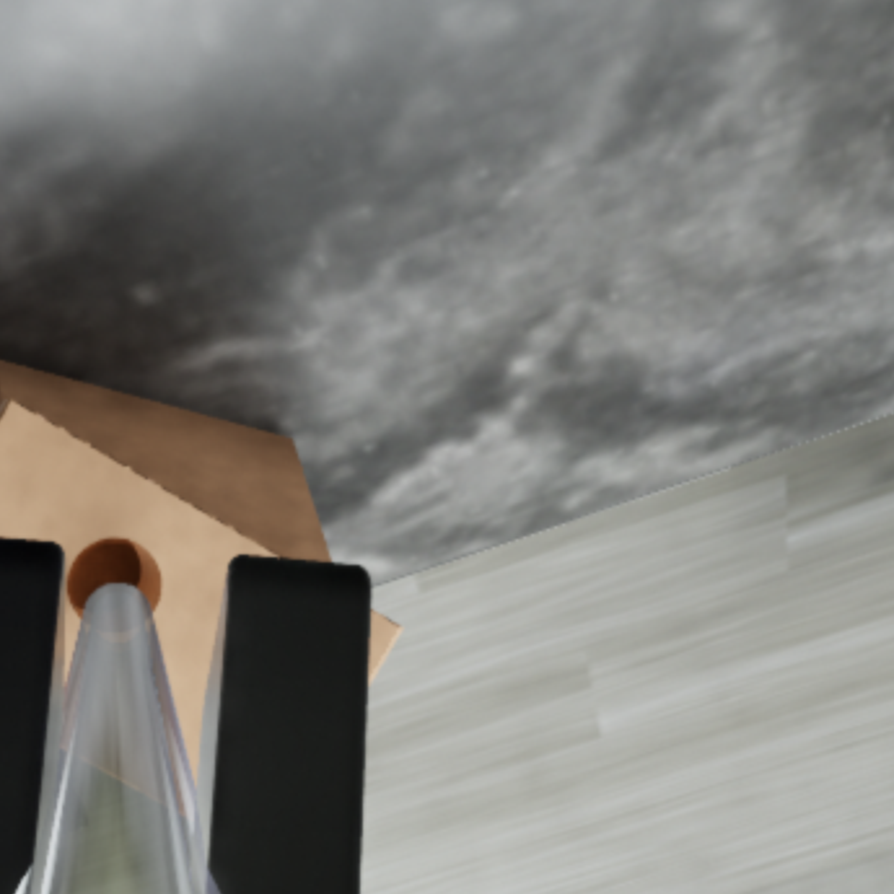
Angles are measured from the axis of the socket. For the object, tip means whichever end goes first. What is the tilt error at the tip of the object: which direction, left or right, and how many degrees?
Right, 5°

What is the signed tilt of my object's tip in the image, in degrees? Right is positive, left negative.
5°

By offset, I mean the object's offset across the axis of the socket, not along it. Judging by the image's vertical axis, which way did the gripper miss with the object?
Down

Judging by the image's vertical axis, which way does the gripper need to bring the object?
Up
